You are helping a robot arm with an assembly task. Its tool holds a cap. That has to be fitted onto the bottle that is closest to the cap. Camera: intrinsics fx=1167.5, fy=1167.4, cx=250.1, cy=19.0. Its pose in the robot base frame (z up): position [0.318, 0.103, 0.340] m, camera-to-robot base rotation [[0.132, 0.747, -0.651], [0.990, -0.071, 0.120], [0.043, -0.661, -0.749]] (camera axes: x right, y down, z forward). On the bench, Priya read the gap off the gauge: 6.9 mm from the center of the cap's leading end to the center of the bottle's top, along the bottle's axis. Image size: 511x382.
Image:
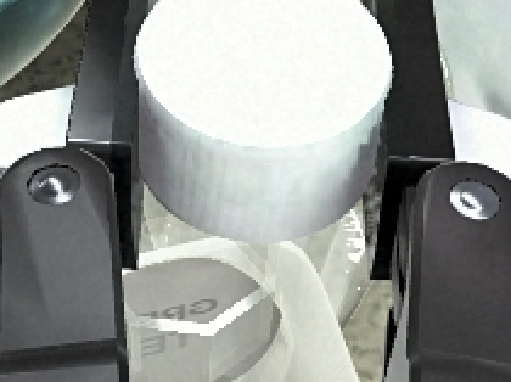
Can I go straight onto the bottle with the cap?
No. Tilt the cap's rear end 5 degrees toward the camera, pivoting on its leading end. Move the cap 8.2 mm left and 10.7 mm toward the camera. Then guide it straight on.
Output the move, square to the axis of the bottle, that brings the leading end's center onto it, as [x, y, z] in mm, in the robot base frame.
[9.3, -9.7, 0.0]
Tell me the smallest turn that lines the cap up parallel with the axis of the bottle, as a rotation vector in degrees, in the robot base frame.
[2, 5, 0]
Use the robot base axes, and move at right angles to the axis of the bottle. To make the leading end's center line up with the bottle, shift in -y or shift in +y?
-y
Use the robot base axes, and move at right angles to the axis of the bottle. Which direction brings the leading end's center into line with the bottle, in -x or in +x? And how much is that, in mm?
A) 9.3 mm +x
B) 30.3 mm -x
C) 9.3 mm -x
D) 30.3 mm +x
A
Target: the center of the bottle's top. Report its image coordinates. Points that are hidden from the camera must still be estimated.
(184, 244)
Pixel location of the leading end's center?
(255, 143)
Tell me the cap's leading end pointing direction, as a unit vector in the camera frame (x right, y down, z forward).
[-0.06, 0.72, 0.69]
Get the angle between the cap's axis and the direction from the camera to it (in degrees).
40 degrees
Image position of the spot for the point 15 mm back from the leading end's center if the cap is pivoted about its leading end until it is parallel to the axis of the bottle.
(261, 68)
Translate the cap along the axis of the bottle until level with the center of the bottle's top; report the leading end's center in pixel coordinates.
(252, 174)
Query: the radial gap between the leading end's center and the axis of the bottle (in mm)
13.5 mm
